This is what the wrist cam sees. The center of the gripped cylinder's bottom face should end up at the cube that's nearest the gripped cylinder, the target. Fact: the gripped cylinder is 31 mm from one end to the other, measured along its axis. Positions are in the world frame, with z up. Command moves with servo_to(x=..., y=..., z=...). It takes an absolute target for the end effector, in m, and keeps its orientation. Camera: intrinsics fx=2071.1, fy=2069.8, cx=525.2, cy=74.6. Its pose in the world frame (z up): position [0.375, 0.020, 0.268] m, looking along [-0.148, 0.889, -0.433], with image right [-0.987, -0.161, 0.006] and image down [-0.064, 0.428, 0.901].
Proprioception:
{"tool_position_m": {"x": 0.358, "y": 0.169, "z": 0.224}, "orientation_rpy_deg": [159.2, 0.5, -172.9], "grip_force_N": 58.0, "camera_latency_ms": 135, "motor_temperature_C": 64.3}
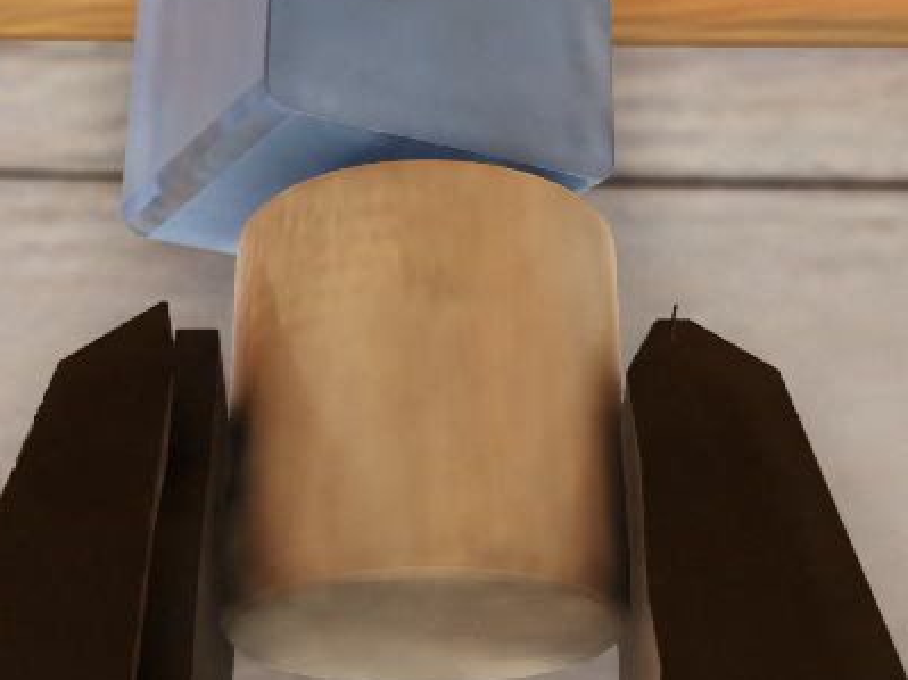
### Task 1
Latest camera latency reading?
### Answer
135 ms
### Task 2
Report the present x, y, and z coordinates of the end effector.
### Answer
{"x": 0.358, "y": 0.169, "z": 0.224}
